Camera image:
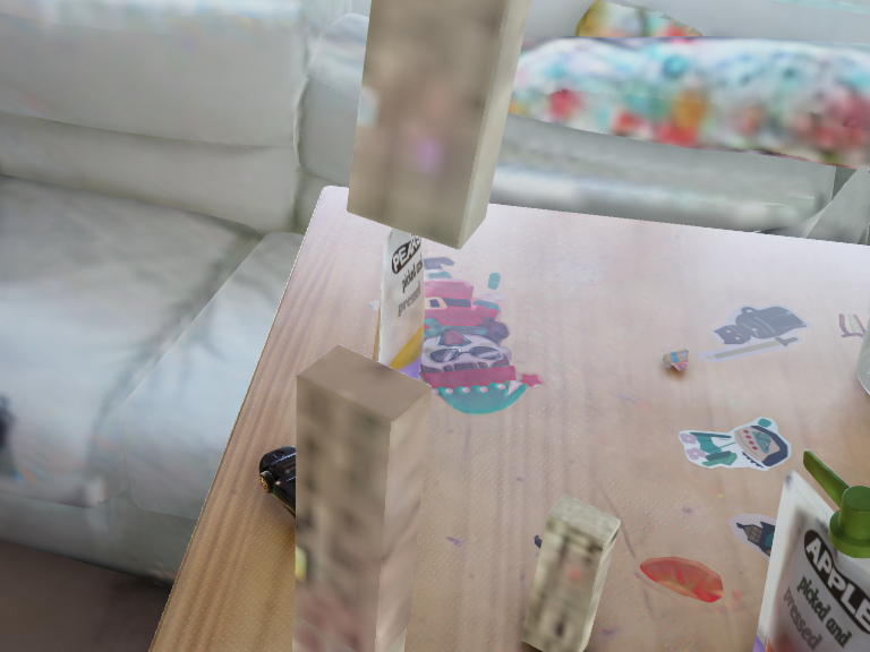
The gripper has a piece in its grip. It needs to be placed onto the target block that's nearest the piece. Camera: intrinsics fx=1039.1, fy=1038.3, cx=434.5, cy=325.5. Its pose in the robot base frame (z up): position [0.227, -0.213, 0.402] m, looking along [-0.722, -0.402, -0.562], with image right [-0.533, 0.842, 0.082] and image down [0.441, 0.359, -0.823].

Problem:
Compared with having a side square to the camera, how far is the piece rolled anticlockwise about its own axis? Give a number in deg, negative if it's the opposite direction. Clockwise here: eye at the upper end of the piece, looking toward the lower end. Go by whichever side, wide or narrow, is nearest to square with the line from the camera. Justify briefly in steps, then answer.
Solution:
Across its lower end, its midline runs from [361, 197] to [473, 235]
Square to the camera, that would run from [355, 206] to [477, 226]
So it's rolled about 19° clockwise
So: -19
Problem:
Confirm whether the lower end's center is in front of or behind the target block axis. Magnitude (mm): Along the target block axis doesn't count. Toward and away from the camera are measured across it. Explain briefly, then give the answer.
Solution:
Lower end at [416, 216], target block at [364, 380]
Gap along the axis ≈ 32.6 mm
Pushed straight on, it lands at [405, 347]
Its miss has a component of 35.3 px away from the viewer
Scale that way ≈ 2.78 px/mm
Offset = 35.3 / 2.78 = 12.7 mm
So: behind, 12.7 mm
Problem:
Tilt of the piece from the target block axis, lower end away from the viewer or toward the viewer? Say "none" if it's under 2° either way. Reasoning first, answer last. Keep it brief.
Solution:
If it were straight, the piece would be seen about 62° from end-on
It's seen about 61° from end-on
Its upper end leans 62 - 61 = 1° toward the viewer, so its lower end points away from the viewer
So: none
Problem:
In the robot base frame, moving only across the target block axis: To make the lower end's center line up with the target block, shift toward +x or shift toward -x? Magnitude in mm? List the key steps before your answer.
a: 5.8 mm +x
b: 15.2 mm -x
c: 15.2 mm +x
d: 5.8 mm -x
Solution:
Move to the right ≈ -8.3 mm, along [-0.53, 0.85, 0.00]
Move away from the viewer ≈ -12.7 mm, along [-0.85, -0.53, 0.00]
x: -8.3 × -0.53 + -12.7 × -0.85 = 15.2 mm
So: c
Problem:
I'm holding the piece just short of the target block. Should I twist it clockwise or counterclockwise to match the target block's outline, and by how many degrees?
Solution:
Clockwise, 10 degrees.
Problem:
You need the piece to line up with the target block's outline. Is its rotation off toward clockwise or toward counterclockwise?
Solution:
It's off toward counterclockwise.
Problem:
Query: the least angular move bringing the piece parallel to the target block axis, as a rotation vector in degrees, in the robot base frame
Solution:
[4, 1, 0]
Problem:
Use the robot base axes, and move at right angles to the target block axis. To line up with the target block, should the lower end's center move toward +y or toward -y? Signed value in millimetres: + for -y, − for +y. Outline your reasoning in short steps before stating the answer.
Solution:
Move to the right ≈ -8.3 mm, along [-0.53, 0.85, 0.00]
Move away from the viewer ≈ -12.7 mm, along [-0.85, -0.53, 0.00]
y: -8.3 × 0.85 + -12.7 × -0.53 = -0.3 mm
So: 0.3
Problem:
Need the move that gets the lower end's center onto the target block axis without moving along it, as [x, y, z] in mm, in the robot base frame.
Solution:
[15.2, -0.2, 0.0]
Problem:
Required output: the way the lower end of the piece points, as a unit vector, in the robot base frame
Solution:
[0.02, -0.06, -1.00]
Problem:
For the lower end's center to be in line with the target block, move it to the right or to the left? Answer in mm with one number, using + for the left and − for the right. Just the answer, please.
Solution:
8.3
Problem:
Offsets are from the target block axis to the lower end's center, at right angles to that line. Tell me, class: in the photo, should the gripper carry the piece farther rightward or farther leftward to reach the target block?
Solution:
It should carry it farther leftward.
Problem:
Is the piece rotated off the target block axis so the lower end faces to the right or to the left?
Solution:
left
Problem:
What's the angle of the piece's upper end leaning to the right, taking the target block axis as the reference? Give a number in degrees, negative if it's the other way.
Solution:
4
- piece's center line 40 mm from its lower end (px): [446, 23]
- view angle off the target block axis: 53°
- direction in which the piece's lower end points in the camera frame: [-0.15, 0.81, 0.57]
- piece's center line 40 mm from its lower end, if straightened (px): [432, 20]
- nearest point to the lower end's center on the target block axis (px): [372, 244]
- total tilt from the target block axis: 4°
